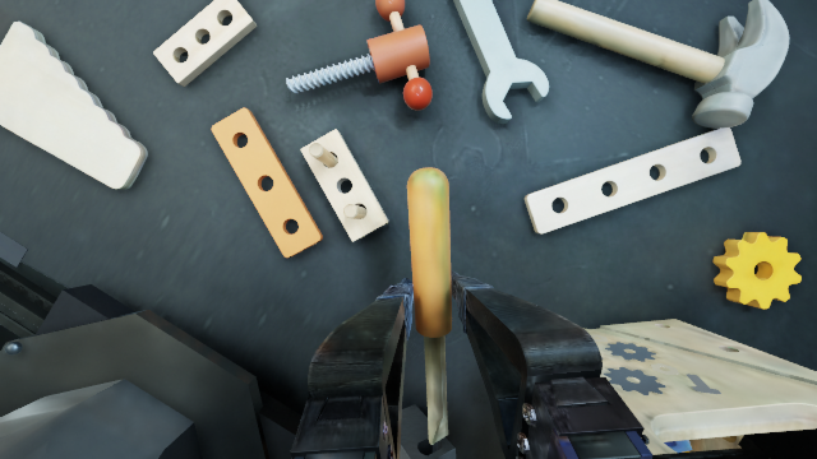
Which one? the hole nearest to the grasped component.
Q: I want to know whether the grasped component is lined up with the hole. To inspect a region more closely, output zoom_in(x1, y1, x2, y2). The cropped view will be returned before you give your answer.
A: zoom_in(360, 329, 490, 459)
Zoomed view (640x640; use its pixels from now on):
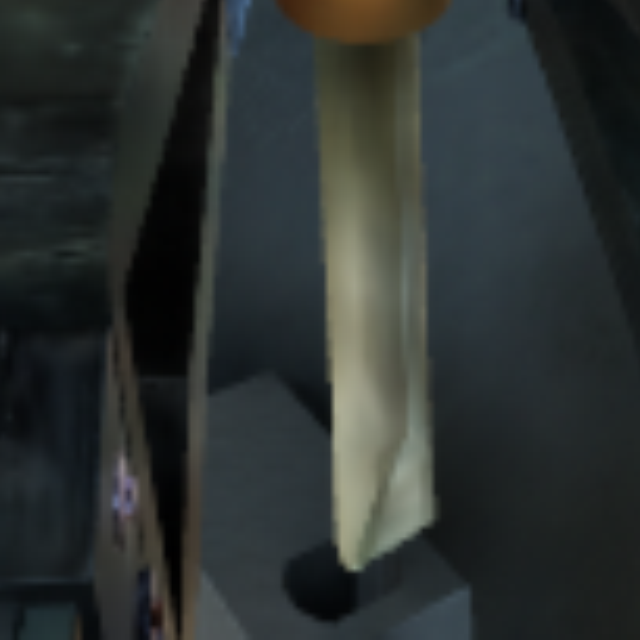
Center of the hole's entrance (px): x=343, y=573
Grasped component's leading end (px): x=386, y=538
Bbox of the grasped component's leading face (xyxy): [336, 501, 436, 578]
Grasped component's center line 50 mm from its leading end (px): x=371, y=192
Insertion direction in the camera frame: [0.04, 1.00, 0.03]
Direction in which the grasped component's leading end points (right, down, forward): [0.06, 0.97, 0.24]
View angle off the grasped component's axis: 38.5 deg
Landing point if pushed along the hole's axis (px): x=389, y=602
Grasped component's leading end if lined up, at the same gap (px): x=340, y=512
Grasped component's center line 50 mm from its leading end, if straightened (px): x=370, y=134
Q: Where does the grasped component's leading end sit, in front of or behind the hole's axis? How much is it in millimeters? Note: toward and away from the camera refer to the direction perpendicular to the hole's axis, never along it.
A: In front, 4 mm
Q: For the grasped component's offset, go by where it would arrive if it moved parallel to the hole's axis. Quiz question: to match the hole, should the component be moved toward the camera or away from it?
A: Away from it
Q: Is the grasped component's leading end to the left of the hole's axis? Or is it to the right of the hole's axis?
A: Right
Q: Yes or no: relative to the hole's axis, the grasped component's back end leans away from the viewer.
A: No
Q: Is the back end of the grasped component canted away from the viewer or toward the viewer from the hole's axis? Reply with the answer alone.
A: Toward
